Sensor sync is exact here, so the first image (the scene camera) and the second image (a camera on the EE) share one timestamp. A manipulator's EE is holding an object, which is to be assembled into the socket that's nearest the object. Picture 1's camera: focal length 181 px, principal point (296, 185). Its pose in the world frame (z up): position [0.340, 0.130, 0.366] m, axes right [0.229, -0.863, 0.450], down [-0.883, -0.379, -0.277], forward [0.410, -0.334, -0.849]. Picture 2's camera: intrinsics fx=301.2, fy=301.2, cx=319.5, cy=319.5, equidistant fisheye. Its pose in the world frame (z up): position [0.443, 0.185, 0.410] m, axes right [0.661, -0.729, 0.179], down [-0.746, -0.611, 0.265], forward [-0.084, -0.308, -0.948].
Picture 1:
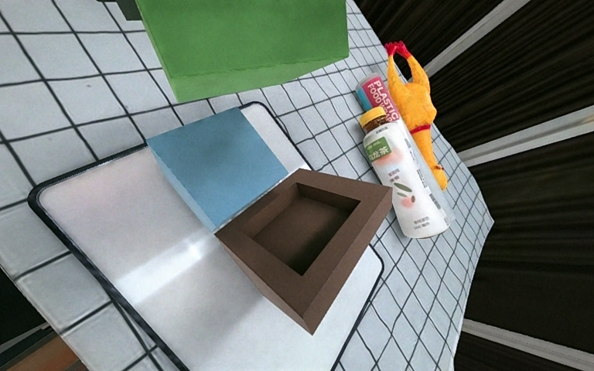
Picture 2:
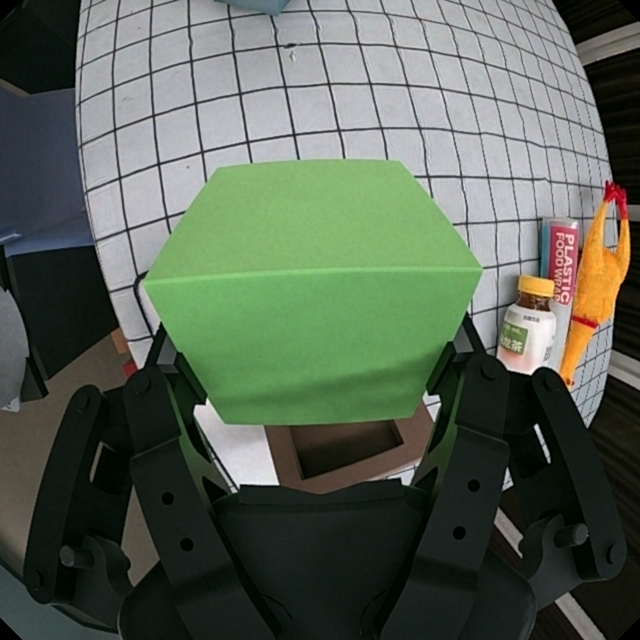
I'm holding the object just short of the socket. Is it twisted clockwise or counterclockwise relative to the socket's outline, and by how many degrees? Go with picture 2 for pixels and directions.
Clockwise, 15 degrees.
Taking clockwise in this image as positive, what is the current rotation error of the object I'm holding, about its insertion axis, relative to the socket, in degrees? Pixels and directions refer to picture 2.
+15°
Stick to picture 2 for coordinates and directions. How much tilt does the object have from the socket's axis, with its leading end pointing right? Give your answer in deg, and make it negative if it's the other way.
-7
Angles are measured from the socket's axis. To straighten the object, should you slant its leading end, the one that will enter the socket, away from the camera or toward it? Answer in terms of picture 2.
away
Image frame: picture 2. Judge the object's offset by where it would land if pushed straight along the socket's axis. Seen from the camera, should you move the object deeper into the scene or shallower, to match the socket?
Deeper
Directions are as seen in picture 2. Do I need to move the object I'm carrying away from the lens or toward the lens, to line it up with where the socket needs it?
I need to move it away from the lens.
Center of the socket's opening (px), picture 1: (297, 215)
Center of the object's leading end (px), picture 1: (251, 84)
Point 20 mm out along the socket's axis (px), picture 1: (291, 196)
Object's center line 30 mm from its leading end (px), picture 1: (230, 10)
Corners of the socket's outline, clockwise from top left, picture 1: (238, 229), (295, 182), (361, 200), (301, 276)
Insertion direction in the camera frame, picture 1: [0.25, 0.81, 0.53]
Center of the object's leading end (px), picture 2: (315, 349)
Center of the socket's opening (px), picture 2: (336, 416)
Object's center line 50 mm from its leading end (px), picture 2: (311, 253)
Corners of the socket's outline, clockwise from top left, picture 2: (275, 389), (365, 358), (404, 443), (301, 480)
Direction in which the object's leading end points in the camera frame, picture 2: [0.01, 0.68, 0.74]
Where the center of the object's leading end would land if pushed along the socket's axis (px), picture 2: (333, 421)
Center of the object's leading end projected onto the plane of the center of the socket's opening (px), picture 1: (297, 218)
